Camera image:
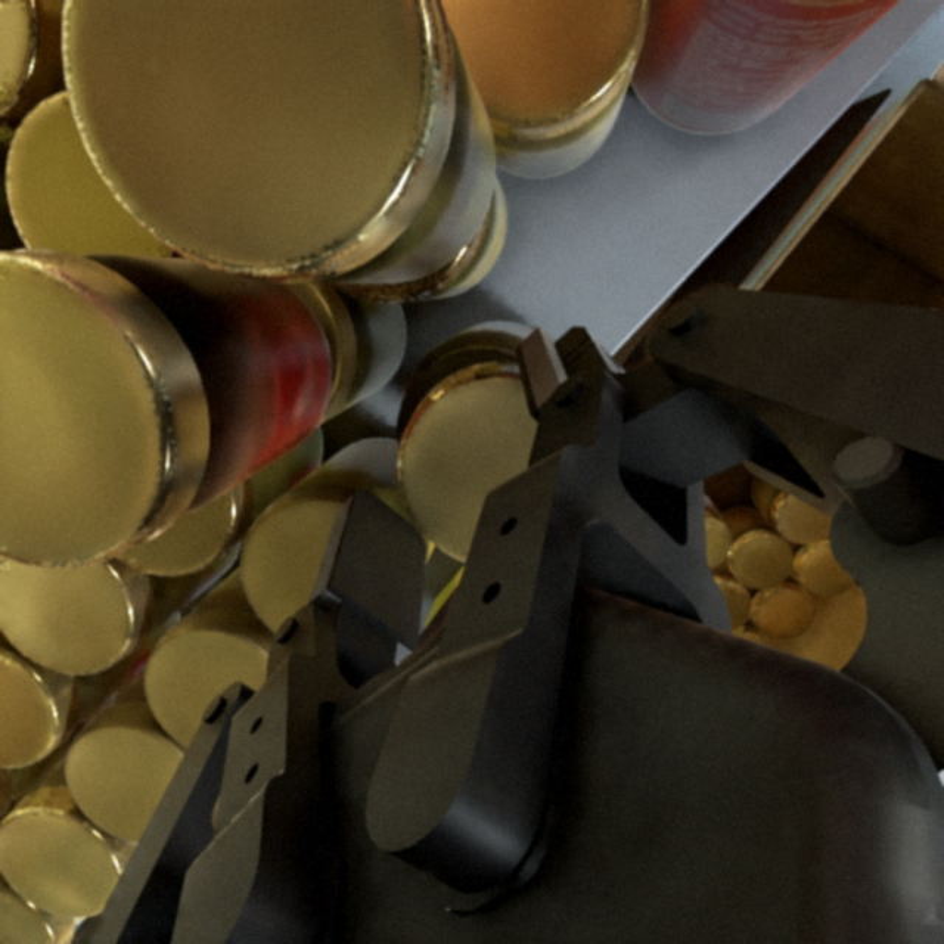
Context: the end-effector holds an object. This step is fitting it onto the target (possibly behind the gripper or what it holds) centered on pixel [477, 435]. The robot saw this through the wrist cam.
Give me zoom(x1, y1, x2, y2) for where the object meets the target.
zoom(350, 260, 700, 610)
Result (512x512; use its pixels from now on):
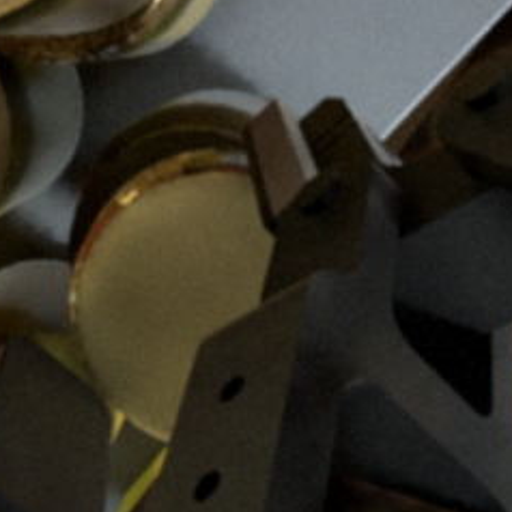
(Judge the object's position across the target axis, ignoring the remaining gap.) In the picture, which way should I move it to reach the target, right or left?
left
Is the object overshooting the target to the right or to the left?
right
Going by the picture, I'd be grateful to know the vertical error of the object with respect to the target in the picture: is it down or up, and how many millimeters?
Down, 5 mm
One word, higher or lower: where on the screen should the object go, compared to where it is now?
higher
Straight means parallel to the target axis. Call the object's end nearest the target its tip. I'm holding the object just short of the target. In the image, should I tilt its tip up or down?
Down
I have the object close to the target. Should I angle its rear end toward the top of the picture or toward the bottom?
Top
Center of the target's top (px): [185, 256]
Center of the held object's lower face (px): [225, 297]
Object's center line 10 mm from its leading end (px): [219, 318]
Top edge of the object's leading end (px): [226, 147]
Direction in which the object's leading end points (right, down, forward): [0.15, -0.34, 0.93]
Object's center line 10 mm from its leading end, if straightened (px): [220, 314]
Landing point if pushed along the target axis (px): [229, 283]
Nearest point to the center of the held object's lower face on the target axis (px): [179, 269]
